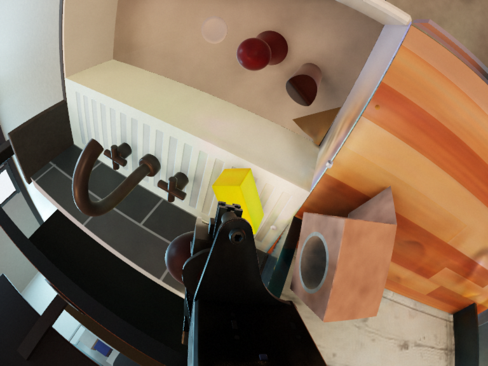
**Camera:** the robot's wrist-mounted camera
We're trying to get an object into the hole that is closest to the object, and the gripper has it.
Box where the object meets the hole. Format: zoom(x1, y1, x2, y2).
zoom(140, 116, 390, 366)
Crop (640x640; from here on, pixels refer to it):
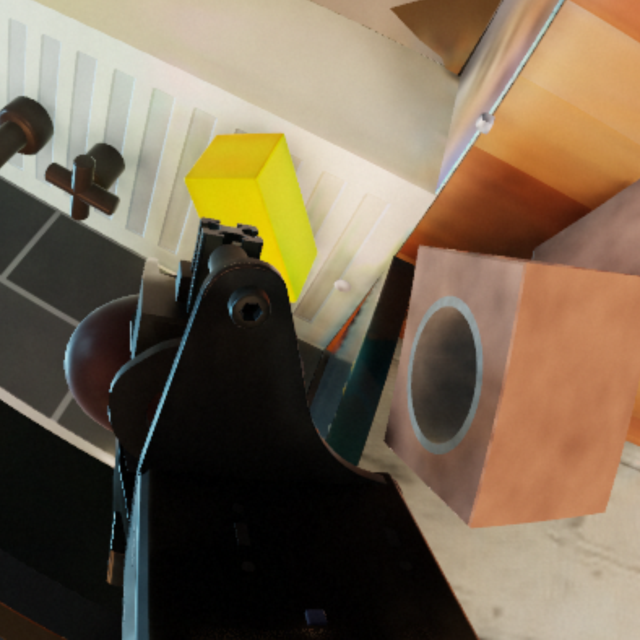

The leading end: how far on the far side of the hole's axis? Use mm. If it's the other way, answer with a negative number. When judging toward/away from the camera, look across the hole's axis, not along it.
-3.1

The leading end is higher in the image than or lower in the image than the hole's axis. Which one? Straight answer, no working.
Lower

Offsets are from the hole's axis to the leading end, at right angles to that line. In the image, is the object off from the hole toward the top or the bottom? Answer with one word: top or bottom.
bottom

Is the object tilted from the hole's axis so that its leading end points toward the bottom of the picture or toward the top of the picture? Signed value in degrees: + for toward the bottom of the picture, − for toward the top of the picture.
-4

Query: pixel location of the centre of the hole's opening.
(440, 375)

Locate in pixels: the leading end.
(302, 373)

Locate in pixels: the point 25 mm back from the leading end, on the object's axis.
(208, 370)

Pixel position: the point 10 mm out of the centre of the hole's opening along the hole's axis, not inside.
(410, 373)

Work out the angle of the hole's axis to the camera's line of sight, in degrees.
62

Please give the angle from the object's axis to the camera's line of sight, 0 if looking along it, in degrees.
75

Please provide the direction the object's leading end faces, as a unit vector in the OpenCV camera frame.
[0.98, 0.09, 0.18]

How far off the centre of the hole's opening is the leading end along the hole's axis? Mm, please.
42.6 mm

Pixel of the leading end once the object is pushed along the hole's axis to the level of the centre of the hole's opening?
(445, 382)

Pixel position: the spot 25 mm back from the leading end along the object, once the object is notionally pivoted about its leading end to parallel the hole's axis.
(209, 363)
